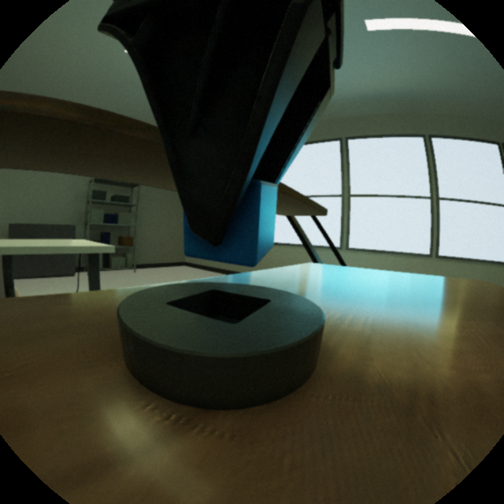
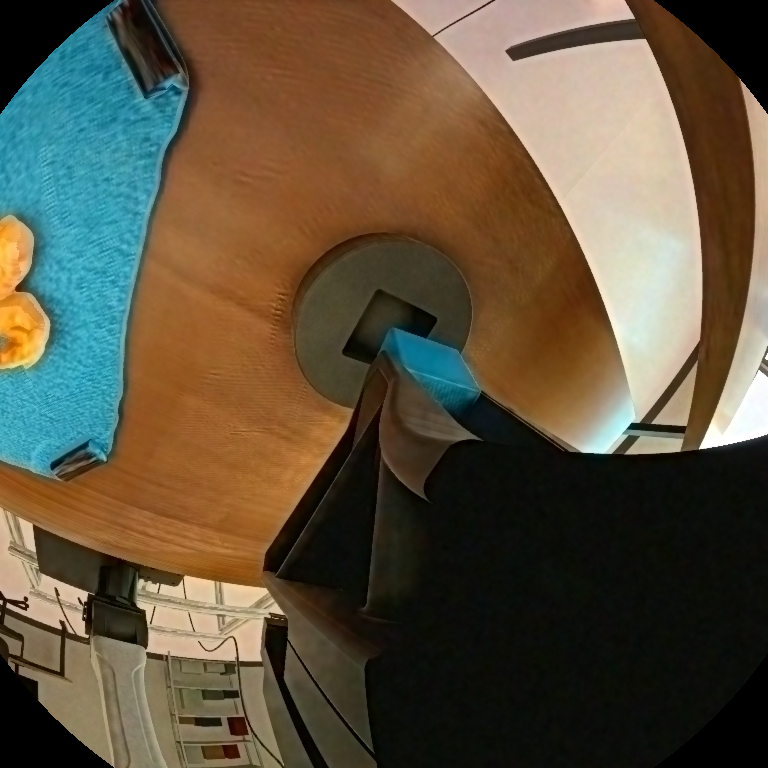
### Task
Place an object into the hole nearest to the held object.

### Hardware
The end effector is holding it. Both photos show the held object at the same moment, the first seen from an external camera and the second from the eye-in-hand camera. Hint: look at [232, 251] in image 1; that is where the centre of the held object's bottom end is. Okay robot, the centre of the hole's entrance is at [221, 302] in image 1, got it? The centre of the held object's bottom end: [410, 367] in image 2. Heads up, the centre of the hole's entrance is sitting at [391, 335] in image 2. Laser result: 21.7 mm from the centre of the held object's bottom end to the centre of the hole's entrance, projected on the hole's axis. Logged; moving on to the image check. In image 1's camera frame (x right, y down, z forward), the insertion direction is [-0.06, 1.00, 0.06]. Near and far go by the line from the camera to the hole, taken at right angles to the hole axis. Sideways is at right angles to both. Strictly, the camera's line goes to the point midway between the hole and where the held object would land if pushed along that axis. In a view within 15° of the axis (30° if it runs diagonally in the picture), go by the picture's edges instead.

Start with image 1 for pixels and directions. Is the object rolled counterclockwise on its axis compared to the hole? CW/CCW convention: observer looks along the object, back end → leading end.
yes

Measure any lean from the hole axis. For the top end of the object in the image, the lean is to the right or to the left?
left

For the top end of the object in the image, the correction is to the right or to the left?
right

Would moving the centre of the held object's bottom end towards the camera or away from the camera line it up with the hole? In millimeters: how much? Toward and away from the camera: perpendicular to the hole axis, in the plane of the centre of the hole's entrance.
towards, 0.5 mm

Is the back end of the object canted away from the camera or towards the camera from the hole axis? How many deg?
towards, 13°

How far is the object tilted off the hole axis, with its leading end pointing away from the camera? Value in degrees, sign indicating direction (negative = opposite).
13
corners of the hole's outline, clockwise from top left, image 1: [164, 303], [213, 289], [272, 300], [235, 324]
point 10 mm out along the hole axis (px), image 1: [222, 279]
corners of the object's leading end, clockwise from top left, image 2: [390, 325], [459, 349], [427, 404], [362, 386]
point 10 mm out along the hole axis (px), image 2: [399, 346]
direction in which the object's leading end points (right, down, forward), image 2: [-0.10, -0.57, 0.82]
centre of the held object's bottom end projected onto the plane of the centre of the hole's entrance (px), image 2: [392, 342]
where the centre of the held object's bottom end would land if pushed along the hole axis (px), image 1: [230, 302]
